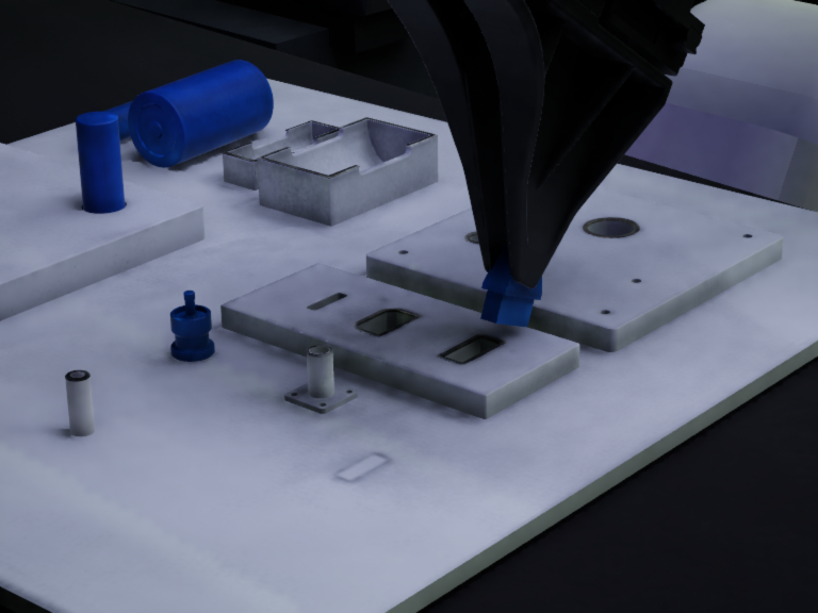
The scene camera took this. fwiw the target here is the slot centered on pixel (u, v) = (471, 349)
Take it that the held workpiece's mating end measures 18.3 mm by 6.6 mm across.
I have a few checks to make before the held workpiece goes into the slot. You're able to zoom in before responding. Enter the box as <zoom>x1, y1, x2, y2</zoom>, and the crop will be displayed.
<zoom>400, 250, 610, 460</zoom>
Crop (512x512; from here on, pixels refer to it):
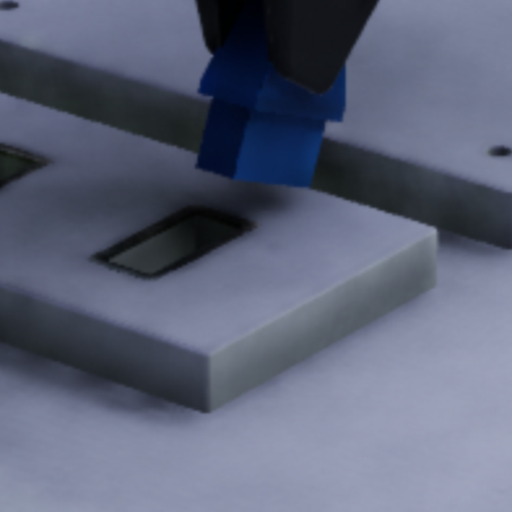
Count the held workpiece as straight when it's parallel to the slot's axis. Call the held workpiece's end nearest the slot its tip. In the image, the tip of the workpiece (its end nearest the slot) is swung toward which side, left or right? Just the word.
left
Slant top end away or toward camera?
toward
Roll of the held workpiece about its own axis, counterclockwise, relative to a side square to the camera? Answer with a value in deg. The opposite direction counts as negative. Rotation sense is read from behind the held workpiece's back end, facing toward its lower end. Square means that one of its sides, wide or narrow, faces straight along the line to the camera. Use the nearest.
-35
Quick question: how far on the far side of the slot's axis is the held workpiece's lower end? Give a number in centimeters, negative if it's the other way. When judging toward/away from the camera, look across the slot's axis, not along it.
+0.94
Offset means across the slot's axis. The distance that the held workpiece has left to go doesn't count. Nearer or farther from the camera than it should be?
farther
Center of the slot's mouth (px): x=173, y=242
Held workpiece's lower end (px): x=252, y=178
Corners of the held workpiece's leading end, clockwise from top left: x=194, y=167, x=271, y=177, x=310, y=189, x=233, y=179
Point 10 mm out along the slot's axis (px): x=173, y=173
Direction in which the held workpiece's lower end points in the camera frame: [-0.24, 0.97, 0.09]
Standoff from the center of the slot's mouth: 0.51 cm
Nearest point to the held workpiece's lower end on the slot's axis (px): x=173, y=207
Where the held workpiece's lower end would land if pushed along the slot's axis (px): x=252, y=213
